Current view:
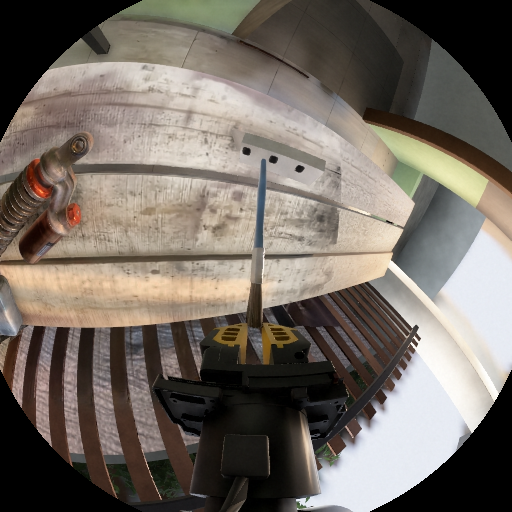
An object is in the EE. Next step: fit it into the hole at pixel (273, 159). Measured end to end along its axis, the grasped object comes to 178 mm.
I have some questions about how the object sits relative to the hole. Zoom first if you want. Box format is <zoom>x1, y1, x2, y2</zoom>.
<zoom>220, 120, 320, 220</zoom>
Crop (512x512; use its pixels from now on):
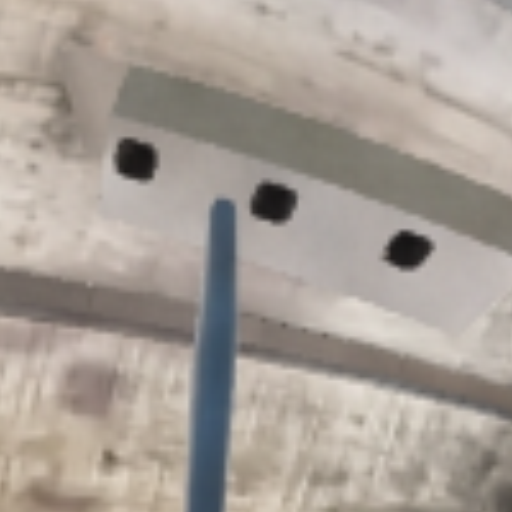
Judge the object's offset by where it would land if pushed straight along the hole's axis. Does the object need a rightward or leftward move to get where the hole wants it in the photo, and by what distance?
Rightward, 11.0 mm
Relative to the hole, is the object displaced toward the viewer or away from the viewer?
Toward the viewer
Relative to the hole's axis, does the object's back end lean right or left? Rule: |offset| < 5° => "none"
Right
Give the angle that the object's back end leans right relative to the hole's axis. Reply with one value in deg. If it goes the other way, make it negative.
12
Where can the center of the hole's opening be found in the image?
(273, 203)
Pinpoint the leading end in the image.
(223, 199)
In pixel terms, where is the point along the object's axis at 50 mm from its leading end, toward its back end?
(211, 402)
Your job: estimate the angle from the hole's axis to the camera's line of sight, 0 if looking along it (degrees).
55°
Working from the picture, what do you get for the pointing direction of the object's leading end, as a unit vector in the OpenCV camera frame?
[0.06, -0.99, 0.10]
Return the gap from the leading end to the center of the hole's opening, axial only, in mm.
10.0 mm
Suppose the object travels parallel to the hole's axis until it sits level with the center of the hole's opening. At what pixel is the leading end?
(234, 165)
